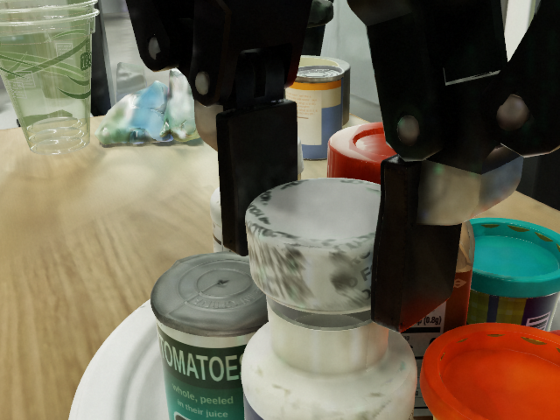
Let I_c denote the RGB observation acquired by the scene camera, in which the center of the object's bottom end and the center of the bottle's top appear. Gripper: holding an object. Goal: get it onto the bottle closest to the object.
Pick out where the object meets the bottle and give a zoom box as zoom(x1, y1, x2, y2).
zoom(200, 150, 460, 410)
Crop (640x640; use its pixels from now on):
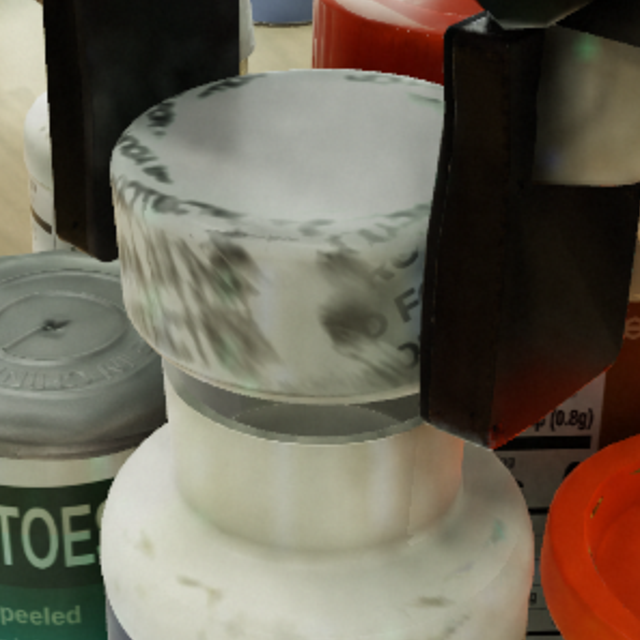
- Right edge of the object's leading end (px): (519, 300)
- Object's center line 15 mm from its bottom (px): (320, 162)
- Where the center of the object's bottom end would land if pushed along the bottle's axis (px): (320, 368)
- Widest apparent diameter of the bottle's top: 310 px
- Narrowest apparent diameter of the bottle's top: 167 px
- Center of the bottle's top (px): (316, 353)
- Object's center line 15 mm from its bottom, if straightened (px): (321, 161)
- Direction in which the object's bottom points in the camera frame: [0.04, 0.90, 0.43]
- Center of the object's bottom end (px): (320, 299)

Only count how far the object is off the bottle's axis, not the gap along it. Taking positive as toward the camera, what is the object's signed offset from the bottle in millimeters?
+2.8 mm

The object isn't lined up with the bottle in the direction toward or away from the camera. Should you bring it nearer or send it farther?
Farther

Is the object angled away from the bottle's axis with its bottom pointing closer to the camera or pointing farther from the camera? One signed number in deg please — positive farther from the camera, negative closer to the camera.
1
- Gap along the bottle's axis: 7.9 mm

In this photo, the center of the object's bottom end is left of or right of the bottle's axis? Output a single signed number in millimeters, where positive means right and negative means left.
0.4
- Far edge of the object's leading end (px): (321, 208)
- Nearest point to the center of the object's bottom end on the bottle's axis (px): (316, 285)
